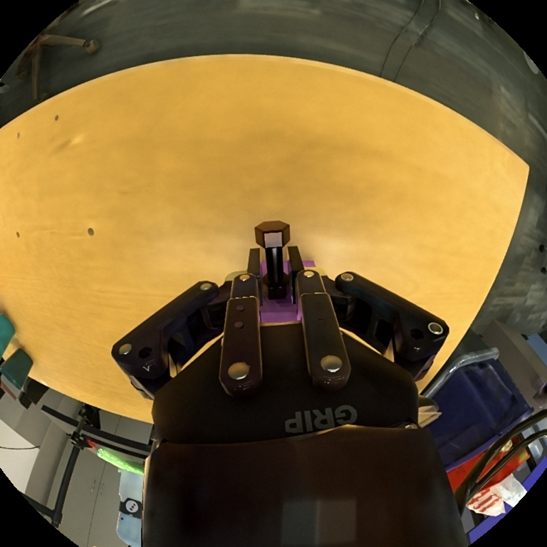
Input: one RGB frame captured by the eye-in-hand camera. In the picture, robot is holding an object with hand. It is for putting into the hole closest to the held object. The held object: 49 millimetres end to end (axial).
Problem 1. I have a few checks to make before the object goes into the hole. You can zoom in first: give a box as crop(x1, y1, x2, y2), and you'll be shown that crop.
crop(220, 210, 360, 350)
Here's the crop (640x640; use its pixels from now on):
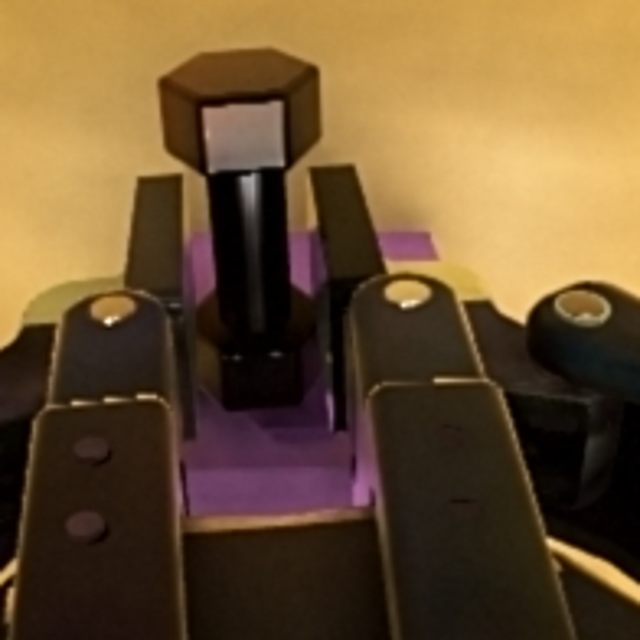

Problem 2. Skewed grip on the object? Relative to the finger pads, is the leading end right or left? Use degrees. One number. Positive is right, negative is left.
1

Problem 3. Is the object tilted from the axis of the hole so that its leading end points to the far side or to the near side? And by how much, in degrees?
2 degrees to the far side

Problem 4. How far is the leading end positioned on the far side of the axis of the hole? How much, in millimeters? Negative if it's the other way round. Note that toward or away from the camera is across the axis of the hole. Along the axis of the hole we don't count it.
1.4

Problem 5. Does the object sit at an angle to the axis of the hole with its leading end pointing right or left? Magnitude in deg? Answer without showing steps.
4 degrees right

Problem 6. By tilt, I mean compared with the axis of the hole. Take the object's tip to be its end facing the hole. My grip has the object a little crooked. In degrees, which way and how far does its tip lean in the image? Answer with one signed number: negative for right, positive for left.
-4°
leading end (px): (260, 377)
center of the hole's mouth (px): (316, 392)
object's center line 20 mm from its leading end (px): (252, 263)
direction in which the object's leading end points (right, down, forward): [0.06, 0.85, 0.52]
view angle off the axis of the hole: 55 degrees
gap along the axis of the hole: 1.4 mm
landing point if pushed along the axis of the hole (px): (259, 385)
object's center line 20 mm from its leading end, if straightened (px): (262, 261)
